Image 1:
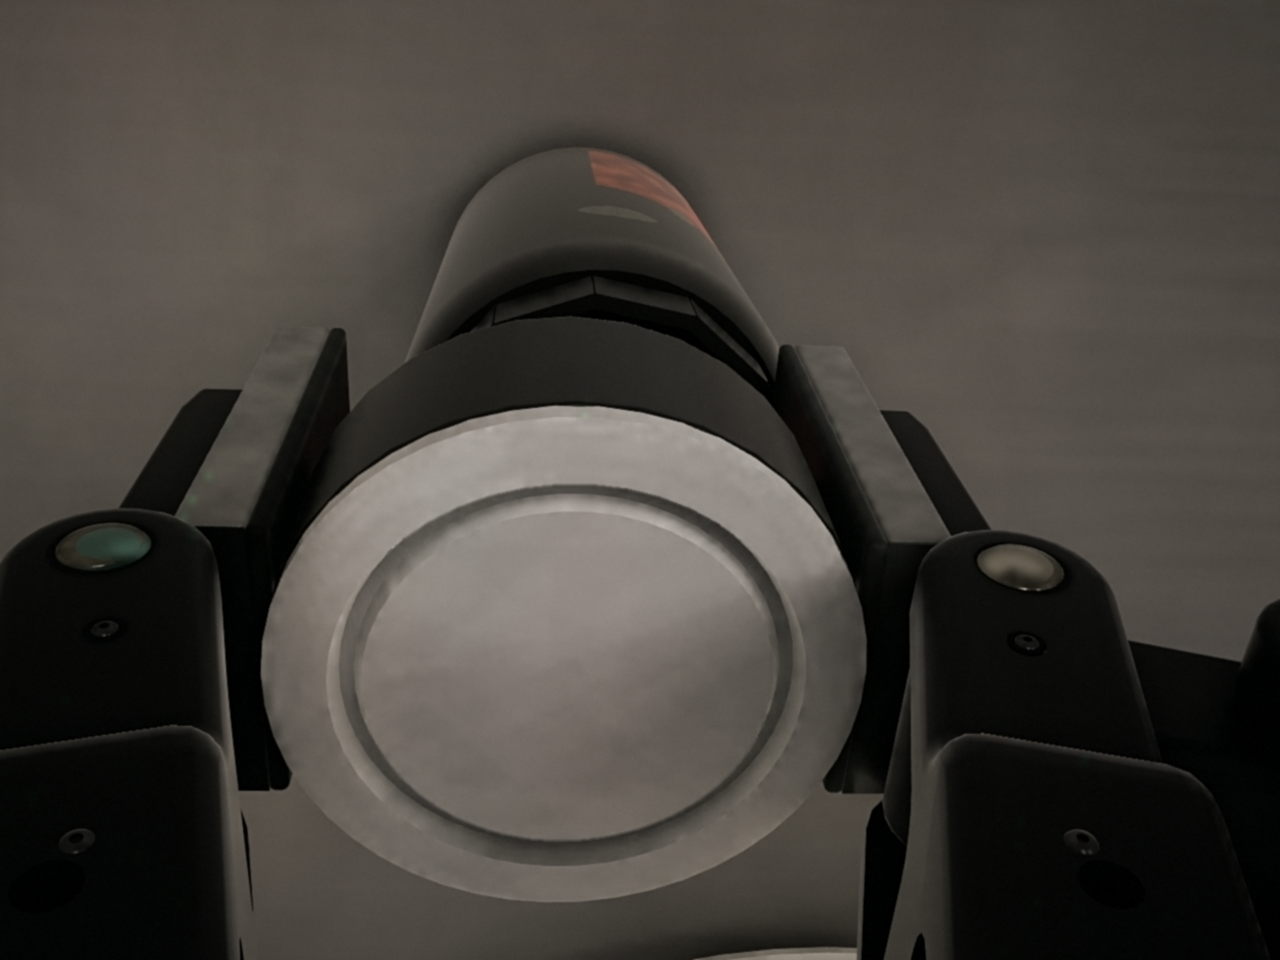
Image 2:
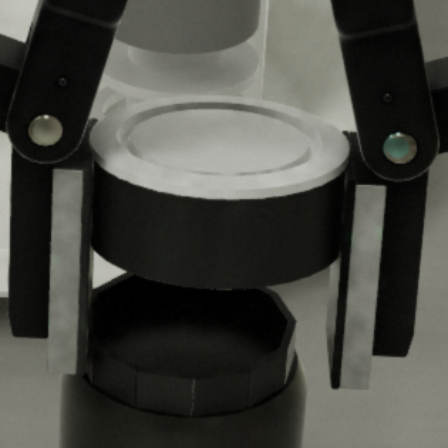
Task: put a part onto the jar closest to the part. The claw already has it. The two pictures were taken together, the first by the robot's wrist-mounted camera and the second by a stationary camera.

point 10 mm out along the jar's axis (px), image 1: [606, 529]
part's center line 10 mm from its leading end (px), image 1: [567, 632]
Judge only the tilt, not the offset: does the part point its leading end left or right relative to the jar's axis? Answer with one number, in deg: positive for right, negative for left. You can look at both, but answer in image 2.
1
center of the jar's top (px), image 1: [601, 484]
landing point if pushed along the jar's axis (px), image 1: [562, 483]
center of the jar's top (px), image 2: [187, 319]
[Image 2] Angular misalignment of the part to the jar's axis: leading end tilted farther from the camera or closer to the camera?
closer
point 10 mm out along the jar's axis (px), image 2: [190, 266]
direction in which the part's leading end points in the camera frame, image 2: [-0.03, 0.93, 0.38]
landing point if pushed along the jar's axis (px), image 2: [209, 321]
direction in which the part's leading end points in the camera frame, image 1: [-0.07, -0.48, 0.87]
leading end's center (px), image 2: [214, 236]
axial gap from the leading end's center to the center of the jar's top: 15.9 mm
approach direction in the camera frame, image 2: [-0.04, 0.88, 0.48]
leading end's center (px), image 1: [564, 558]
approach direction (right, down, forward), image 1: [-0.07, -0.38, 0.92]
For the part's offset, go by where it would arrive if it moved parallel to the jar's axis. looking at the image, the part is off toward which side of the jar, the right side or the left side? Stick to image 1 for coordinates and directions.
the left side
